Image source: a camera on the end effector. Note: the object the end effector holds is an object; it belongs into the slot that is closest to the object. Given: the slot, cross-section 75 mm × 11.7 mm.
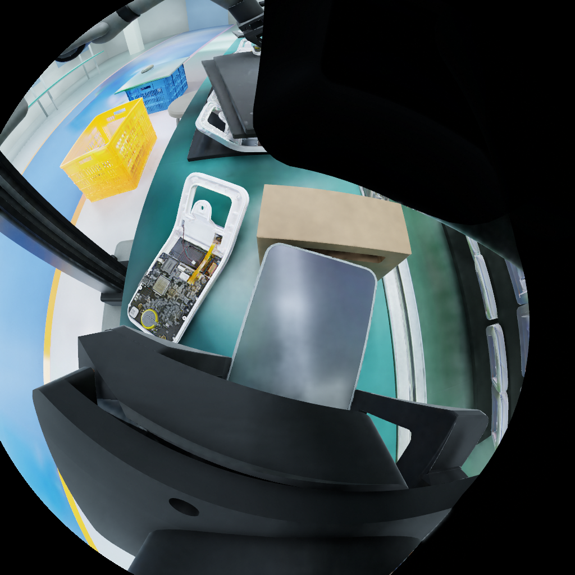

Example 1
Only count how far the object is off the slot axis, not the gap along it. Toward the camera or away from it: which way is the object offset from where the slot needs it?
Toward
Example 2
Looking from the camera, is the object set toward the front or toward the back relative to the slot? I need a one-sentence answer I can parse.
It is set toward the front.
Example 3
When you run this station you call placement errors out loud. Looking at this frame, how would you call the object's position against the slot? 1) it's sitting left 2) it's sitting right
1
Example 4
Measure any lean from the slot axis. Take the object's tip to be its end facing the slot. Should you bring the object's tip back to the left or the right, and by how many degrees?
The left, 12°
